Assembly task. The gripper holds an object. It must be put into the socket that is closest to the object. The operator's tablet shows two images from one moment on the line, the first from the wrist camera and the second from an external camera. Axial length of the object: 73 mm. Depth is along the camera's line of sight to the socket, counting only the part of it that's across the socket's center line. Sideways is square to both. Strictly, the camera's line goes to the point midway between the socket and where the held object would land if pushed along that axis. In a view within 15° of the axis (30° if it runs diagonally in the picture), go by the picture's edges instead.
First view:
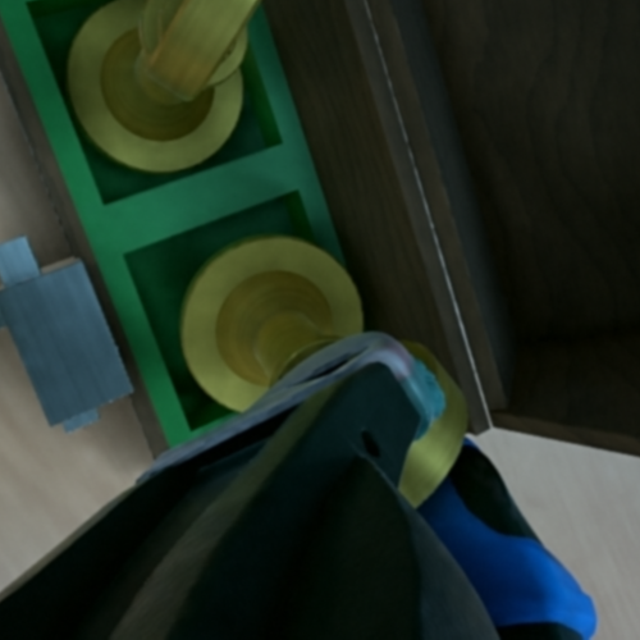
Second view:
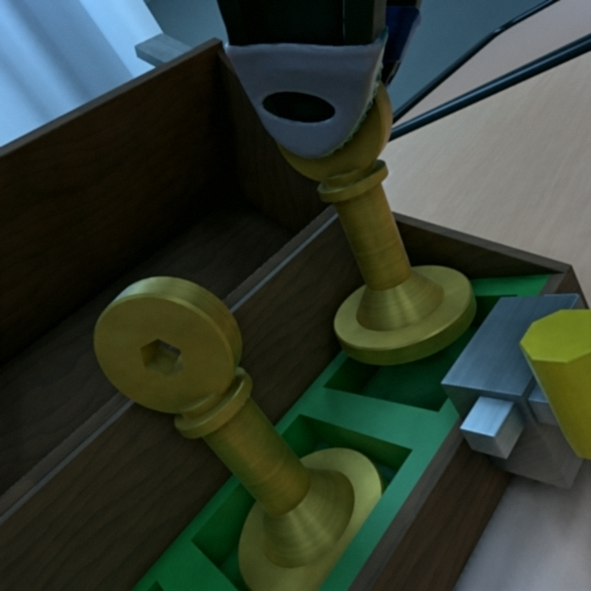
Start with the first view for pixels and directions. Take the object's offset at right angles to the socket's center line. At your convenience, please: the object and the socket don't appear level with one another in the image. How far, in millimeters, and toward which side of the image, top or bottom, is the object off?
Toward the bottom, 0.7 mm
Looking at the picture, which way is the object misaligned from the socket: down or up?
Down
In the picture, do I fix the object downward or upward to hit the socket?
Fix it upward in the picture.
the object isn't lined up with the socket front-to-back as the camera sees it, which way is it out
back, away from the camera
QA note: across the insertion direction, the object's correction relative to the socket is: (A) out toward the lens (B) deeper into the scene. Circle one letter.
A
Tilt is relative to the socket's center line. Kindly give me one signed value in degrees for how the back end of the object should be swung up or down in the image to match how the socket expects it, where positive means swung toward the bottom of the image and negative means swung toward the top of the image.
-8°
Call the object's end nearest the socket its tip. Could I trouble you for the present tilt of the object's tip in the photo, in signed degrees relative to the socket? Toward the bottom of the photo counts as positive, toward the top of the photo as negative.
-8°
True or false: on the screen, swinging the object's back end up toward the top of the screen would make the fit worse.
False
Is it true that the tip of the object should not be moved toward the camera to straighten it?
No
